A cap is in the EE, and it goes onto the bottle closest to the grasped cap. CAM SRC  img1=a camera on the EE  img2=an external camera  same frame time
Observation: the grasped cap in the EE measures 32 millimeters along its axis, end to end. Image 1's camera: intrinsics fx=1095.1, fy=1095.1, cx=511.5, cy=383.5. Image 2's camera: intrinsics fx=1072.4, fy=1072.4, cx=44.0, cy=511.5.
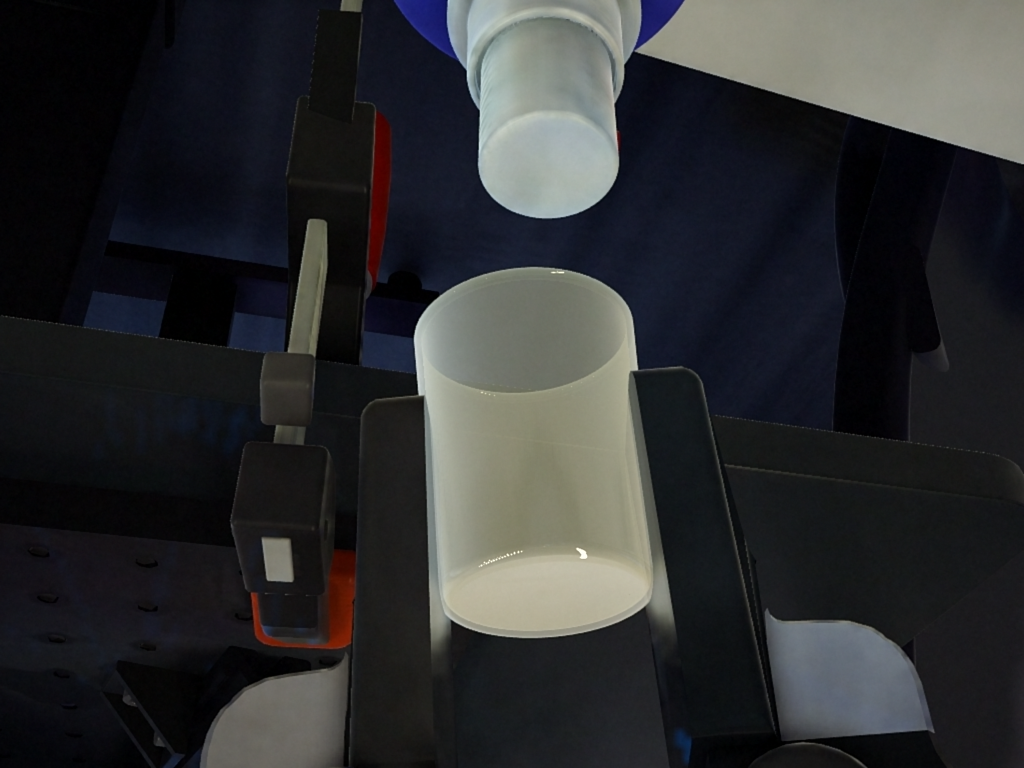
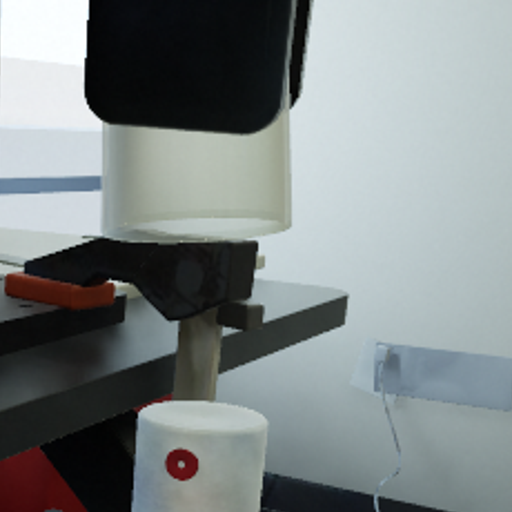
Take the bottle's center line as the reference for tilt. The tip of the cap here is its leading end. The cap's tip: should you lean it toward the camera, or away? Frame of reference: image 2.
toward

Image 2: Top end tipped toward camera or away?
toward

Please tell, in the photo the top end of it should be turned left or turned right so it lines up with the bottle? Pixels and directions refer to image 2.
right

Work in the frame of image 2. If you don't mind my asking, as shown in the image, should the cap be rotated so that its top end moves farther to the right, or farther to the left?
Its top end should move 5.3° farther to the right.

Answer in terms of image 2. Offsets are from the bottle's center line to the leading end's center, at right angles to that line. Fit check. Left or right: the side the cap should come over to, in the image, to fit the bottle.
Right

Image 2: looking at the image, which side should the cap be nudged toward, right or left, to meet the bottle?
right

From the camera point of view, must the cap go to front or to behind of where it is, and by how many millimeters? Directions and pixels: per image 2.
To front, 4 mm

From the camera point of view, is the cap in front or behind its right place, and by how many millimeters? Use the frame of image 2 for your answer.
Behind, 4 mm
